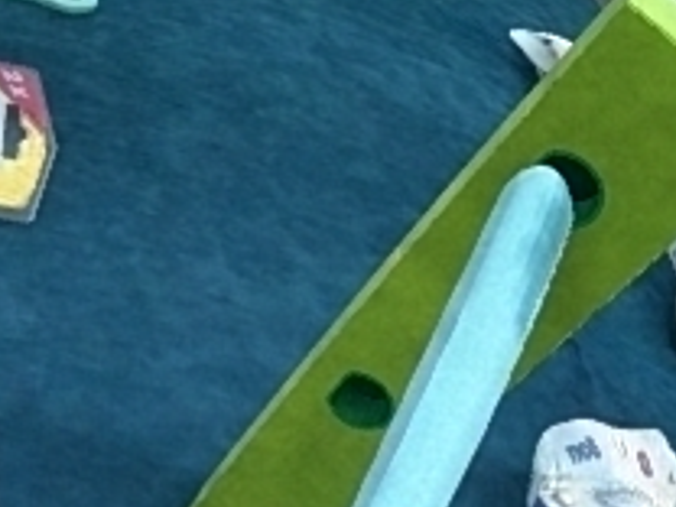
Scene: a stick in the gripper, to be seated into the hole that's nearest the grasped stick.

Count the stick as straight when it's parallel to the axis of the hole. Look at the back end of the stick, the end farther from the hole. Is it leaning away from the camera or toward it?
Away
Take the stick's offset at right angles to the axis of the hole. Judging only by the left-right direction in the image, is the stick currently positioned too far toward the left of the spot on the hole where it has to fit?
Yes
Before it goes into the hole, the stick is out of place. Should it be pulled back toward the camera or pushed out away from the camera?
Pushed out
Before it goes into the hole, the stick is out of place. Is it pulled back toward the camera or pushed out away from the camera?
Pulled back
